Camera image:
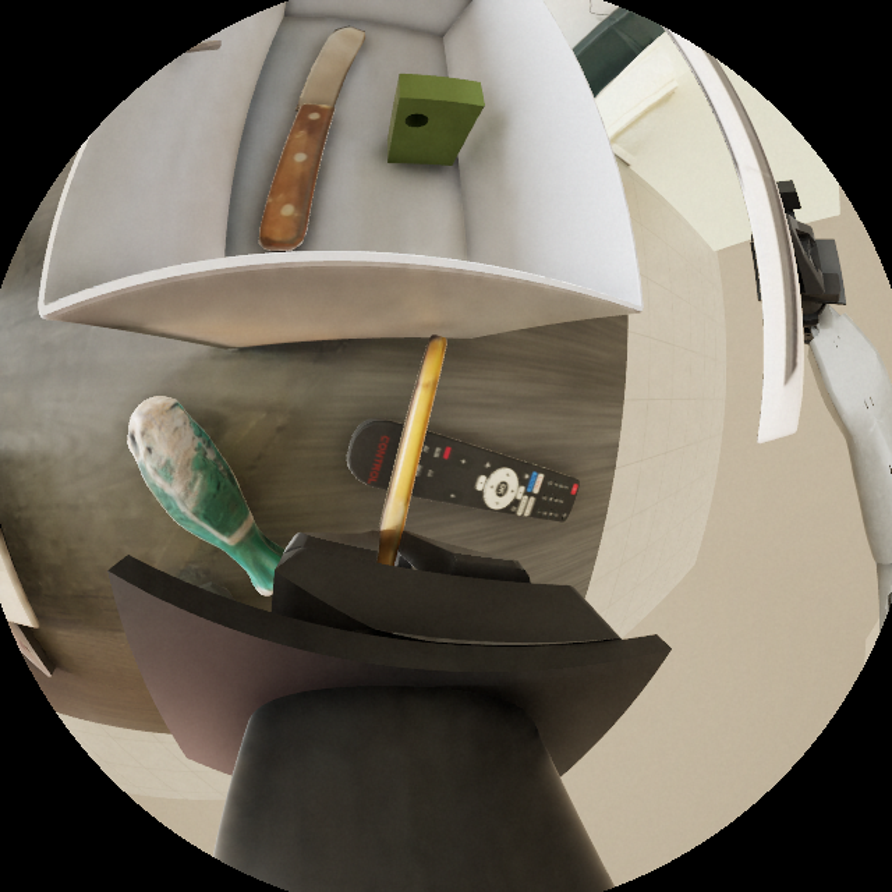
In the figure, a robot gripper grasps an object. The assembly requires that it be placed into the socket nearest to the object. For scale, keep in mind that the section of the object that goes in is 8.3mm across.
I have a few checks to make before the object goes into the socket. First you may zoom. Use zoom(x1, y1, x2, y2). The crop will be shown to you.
zoom(200, 40, 660, 500)
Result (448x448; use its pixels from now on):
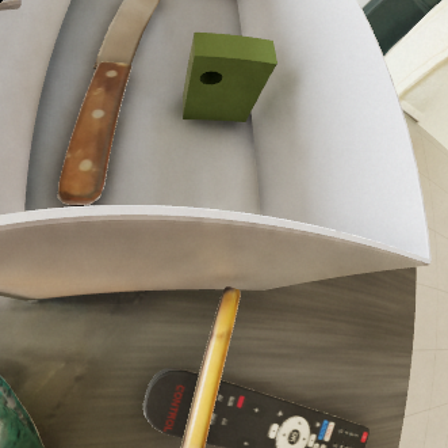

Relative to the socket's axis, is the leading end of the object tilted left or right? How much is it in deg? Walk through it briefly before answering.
Leading end at (232, 289)
50 mm back along its center line: (202, 405)
If it were straight, that would be at (240, 405)
The difference has a component of 37.0 px left
At about 2.34 px/mm, that's 37.0 / 2.34 = 15.8 mm
Its tail end leans asin(15.8 / 50) = 18° that way, so its leading end points right
Final answer: 18° right

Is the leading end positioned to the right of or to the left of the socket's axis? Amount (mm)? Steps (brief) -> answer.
Leading end at (232, 289), socket at (211, 78)
Gap along the axis ≈ 112.7 mm
Pushed straight in, it lands at (218, 78)
Its miss has a component of 7.7 px right
Scale that way ≈ 2.07 px/mm
Offset = 7.7 / 2.07 = 3.7 mm
Final answer: 3.7 mm right

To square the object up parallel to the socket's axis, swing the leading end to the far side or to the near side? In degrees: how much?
7° to the near side

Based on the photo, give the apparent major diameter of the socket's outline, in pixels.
23

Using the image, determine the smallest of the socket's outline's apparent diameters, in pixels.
13

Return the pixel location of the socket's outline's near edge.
(210, 71)

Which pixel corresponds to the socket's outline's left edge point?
(199, 79)

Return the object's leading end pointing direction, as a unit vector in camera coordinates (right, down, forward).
[0.25, -0.96, -0.11]

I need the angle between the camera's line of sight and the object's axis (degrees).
78

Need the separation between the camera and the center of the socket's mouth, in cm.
18.1 cm
